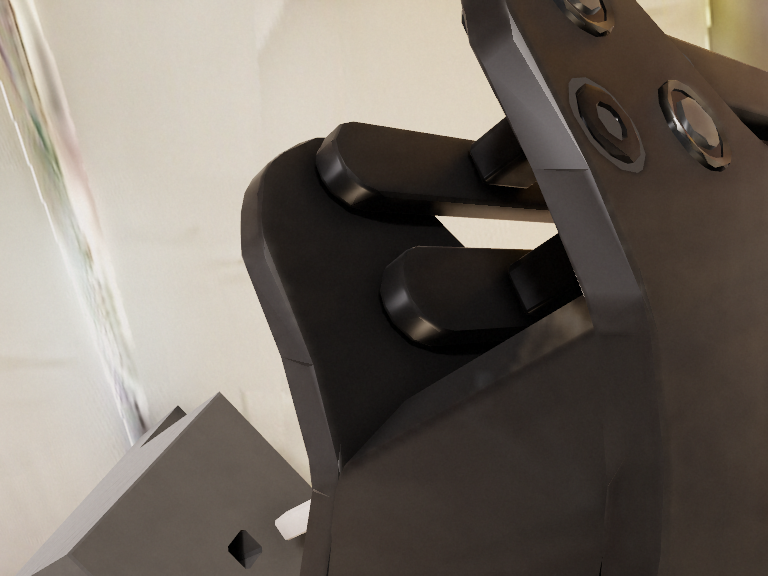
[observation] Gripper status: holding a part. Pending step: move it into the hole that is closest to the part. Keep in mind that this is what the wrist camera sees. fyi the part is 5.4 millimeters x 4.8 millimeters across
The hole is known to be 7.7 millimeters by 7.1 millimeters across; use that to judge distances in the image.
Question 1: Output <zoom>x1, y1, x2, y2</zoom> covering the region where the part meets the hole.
<zoom>200, 446, 330, 576</zoom>
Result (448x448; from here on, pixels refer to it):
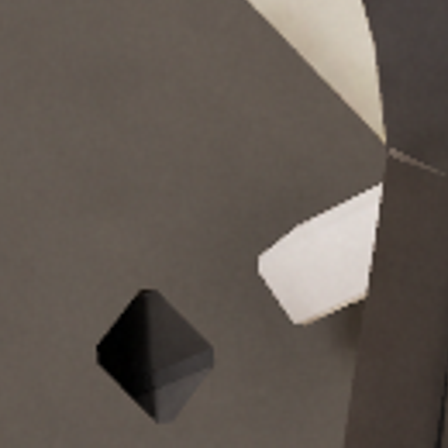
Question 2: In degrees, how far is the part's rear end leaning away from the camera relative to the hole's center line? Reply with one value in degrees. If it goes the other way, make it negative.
-2
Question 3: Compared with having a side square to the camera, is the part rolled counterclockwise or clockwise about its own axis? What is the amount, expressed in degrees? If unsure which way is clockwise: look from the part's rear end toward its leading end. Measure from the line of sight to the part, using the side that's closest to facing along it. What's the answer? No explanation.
counterclockwise, 11°
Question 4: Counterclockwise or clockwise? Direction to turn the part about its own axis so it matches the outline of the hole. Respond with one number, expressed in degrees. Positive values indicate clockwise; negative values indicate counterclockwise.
-13
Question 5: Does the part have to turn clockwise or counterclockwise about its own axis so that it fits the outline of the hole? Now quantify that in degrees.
counterclockwise, 13°
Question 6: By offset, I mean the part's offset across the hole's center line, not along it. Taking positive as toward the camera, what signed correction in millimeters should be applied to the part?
+2 mm
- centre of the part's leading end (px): [300, 275]
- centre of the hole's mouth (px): [156, 355]
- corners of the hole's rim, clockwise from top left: [147, 280], [221, 355], [165, 432], [89, 355]
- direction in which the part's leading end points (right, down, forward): [-0.56, 0.43, 0.71]
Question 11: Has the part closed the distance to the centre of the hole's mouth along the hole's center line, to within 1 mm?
no
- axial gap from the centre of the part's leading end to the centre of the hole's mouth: 18 mm
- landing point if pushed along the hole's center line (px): [172, 332]
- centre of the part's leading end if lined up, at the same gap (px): [284, 299]
